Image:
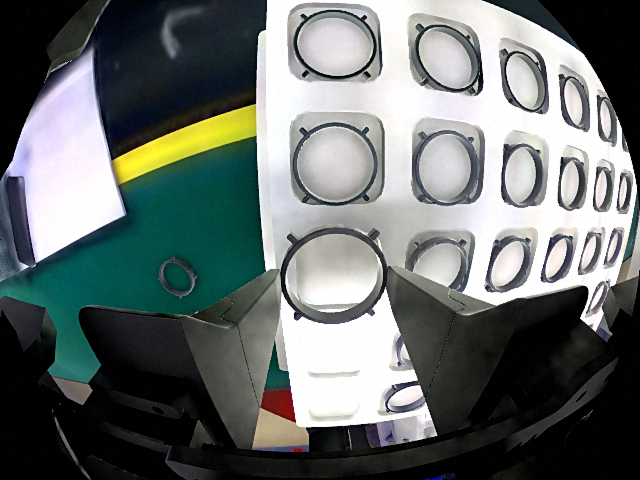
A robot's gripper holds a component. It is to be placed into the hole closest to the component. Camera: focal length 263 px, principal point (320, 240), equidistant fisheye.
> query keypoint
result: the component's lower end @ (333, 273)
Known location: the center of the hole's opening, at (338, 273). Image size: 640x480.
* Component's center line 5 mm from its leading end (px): (334, 278)
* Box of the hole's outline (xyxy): [293, 230, 382, 310]
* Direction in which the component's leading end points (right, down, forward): [-0.05, -0.31, 0.95]
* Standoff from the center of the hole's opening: 3.86 cm
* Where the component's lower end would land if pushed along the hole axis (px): (327, 244)
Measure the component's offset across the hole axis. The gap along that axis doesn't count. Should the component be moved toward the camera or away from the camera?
away from the camera
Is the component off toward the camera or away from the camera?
toward the camera
